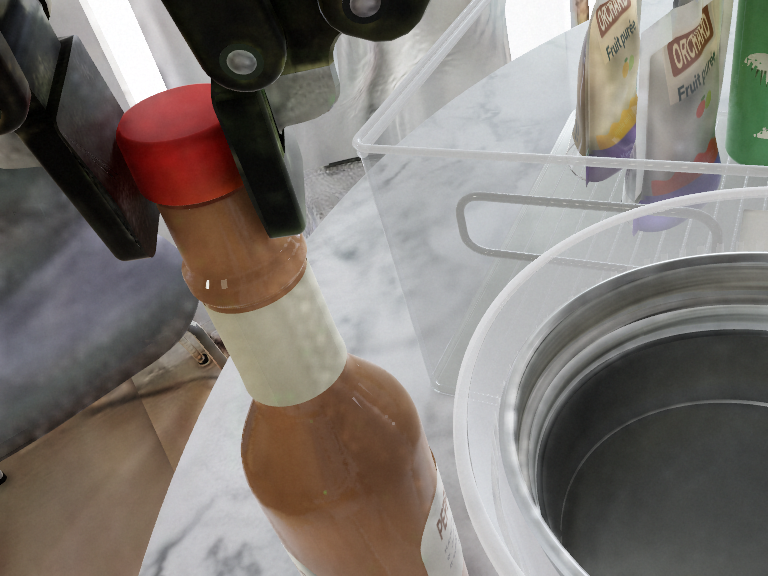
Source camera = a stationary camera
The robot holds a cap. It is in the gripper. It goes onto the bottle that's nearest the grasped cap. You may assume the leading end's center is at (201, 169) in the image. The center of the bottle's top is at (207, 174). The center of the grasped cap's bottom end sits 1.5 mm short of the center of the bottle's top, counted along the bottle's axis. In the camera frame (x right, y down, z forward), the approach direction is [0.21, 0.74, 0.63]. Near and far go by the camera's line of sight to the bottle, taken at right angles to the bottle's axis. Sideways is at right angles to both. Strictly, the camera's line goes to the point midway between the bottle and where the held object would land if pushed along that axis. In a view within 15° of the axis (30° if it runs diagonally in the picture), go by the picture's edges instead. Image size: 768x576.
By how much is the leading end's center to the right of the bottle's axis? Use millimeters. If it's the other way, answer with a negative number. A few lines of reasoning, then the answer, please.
Leading end at (201, 169), bottle at (207, 174)
Gap along the axis ≈ 1.5 mm
Pushed straight on, it lands at (204, 175)
Its miss has a component of 3.3 px to the left
Scale that way ≈ 5.22 px/mm
Offset = 3.3 / 5.22 = 0.6 mm
Final answer: -0.6
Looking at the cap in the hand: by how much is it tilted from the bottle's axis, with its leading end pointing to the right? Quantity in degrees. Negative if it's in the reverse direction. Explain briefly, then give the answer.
Leading end at (201, 169)
10 mm back along its center line: (185, 122)
If it were straight, that would be at (181, 123)
The difference has a component of 4.5 px to the right
At about 5.51 px/mm, that's 4.5 / 5.51 = 0.8 mm
Its rear end leans asin(0.8 / 10) = 5° that way, so its leading end points to the left
Final answer: -5
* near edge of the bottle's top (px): (219, 201)
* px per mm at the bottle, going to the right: 5.2
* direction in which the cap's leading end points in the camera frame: [0.13, 0.76, 0.64]
